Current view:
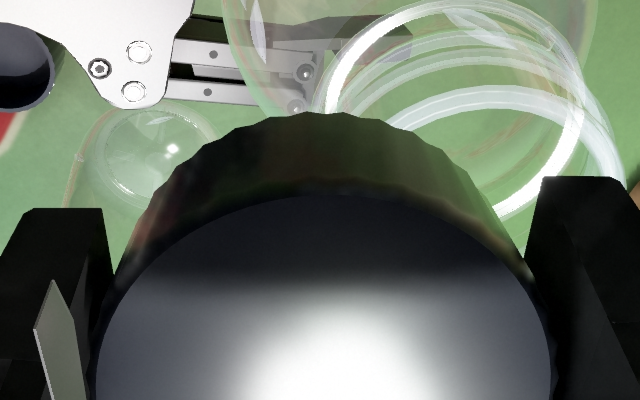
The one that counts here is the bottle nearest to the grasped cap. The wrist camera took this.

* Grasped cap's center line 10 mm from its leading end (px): [321, 350]
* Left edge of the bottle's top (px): [331, 251]
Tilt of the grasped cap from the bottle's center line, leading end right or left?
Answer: Left
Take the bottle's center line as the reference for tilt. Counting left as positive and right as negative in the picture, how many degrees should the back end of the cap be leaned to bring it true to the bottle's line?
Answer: 2°
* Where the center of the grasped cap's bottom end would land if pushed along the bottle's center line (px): [315, 248]
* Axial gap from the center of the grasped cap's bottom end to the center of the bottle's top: 7.7 mm
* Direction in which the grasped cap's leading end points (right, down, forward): [-0.04, -0.39, 0.92]
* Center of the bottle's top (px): [478, 224]
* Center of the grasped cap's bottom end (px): [318, 295]
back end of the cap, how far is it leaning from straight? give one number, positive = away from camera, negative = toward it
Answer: -13°
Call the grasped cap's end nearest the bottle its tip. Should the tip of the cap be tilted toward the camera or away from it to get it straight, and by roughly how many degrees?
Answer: Toward the camera, 13°
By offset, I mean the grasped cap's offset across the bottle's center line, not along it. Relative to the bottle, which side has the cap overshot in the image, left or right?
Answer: Left
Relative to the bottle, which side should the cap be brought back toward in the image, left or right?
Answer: Right
